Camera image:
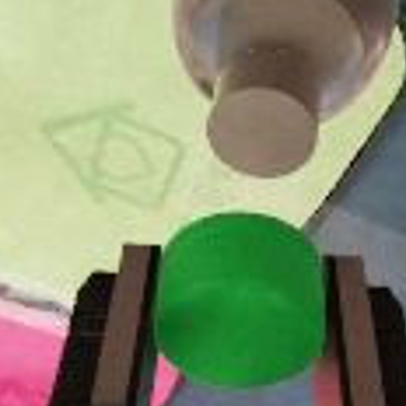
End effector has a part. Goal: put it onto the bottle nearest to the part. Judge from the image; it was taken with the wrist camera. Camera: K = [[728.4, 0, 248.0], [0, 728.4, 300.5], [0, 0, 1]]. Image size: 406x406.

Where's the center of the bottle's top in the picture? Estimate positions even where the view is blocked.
[261, 136]
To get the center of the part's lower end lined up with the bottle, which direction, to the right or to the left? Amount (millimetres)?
0.7 mm left
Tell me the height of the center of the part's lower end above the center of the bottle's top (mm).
43.3
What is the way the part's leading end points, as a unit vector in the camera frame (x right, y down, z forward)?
[0.01, -0.74, 0.67]
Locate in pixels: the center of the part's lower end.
[241, 270]
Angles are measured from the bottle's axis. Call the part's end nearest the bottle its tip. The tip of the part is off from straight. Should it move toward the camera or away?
toward
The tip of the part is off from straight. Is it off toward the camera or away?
away
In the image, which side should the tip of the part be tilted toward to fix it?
Right
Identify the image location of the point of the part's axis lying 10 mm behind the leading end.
[240, 310]
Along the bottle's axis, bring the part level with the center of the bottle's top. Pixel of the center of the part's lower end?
[266, 126]
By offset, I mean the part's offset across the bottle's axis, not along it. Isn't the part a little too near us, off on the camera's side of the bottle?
Yes
